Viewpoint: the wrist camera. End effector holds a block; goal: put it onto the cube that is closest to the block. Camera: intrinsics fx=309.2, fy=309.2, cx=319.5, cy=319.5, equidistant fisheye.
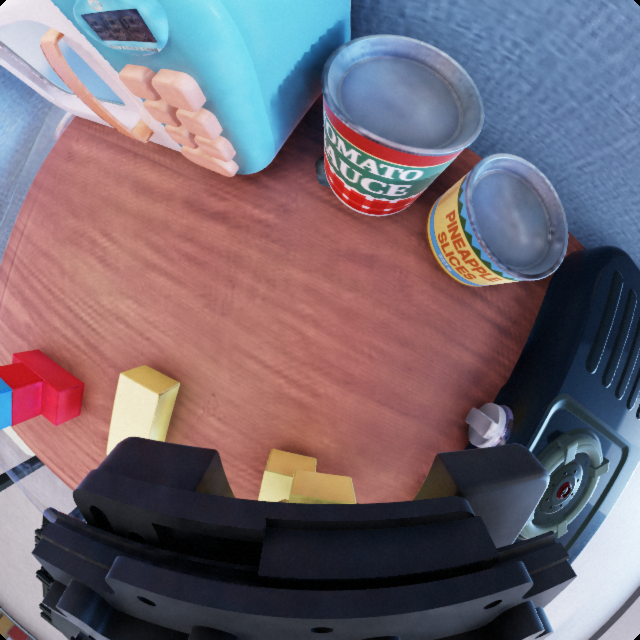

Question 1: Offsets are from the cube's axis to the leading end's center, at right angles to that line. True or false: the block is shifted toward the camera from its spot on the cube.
True

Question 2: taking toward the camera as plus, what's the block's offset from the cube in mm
+6.8 mm

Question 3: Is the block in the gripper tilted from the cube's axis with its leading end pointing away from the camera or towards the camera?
away

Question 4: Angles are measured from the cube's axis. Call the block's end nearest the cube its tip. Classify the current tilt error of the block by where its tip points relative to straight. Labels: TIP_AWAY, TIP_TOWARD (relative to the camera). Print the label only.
TIP_AWAY

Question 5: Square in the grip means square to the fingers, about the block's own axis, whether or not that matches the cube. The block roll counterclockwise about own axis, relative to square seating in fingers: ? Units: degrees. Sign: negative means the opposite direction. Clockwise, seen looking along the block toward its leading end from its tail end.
-8

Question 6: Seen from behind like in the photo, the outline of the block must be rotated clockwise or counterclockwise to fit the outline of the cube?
clockwise

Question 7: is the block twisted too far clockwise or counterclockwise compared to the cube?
counterclockwise
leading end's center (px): (318, 495)
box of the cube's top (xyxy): [255, 470, 316, 521]
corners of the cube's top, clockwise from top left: (264, 470), (316, 481), (304, 521), (255, 510)
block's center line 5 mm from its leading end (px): (318, 499)
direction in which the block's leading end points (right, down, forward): [0.00, 0.06, 1.00]
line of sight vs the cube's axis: 36°
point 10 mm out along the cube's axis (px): (283, 507)
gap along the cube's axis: 5.3 mm
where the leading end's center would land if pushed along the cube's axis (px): (318, 490)
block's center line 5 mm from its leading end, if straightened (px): (318, 500)
